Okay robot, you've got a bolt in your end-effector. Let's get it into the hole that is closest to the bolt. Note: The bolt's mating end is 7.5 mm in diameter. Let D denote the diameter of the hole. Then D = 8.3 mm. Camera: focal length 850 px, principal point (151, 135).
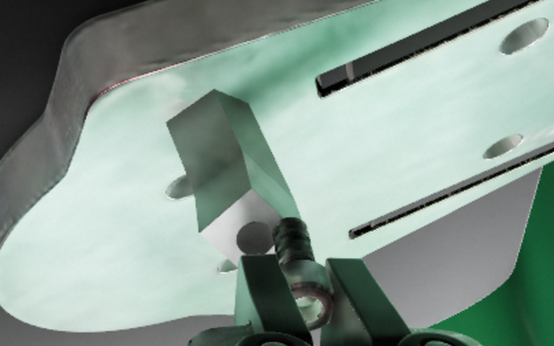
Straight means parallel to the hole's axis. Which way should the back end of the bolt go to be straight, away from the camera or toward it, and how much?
Toward the camera, 8 degrees.
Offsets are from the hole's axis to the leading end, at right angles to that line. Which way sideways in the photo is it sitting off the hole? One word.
right
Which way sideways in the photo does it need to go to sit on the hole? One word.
left
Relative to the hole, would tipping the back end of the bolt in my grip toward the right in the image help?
Yes
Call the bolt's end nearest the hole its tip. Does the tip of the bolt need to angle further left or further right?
Further left
